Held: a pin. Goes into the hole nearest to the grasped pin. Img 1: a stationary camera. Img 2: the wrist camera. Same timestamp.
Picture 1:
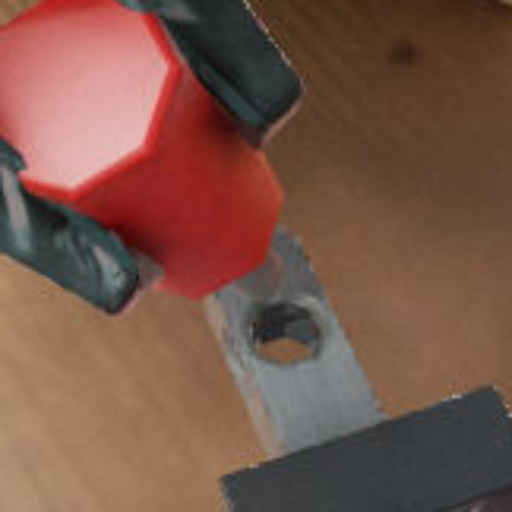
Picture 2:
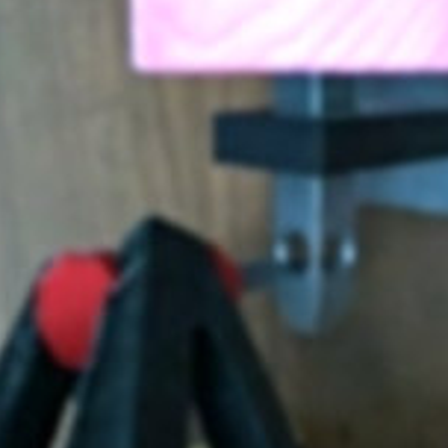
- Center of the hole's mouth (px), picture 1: (285, 327)
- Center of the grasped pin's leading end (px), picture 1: (270, 287)
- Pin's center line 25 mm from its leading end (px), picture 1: (202, 219)
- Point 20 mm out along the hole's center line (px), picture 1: (291, 231)
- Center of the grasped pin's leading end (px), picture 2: (278, 271)
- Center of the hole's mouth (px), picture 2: (294, 252)
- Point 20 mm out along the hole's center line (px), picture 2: (211, 270)
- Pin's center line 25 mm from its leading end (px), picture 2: (207, 286)
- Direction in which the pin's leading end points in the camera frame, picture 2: [0.53, 0.02, 0.85]
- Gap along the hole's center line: 4.7 mm
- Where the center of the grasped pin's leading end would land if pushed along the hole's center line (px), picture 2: (297, 267)
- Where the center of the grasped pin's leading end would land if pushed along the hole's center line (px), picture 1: (270, 309)

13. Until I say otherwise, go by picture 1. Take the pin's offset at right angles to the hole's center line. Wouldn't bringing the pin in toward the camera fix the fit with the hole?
Yes

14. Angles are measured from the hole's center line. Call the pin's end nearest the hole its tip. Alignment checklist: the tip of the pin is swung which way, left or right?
right

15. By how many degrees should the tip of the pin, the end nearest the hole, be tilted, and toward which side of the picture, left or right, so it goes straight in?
14° to the left

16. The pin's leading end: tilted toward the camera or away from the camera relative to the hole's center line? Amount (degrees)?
15 degrees away

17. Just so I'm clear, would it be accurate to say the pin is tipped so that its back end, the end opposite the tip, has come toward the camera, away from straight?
Yes

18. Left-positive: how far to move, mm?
-1.7 mm

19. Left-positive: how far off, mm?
1.7 mm
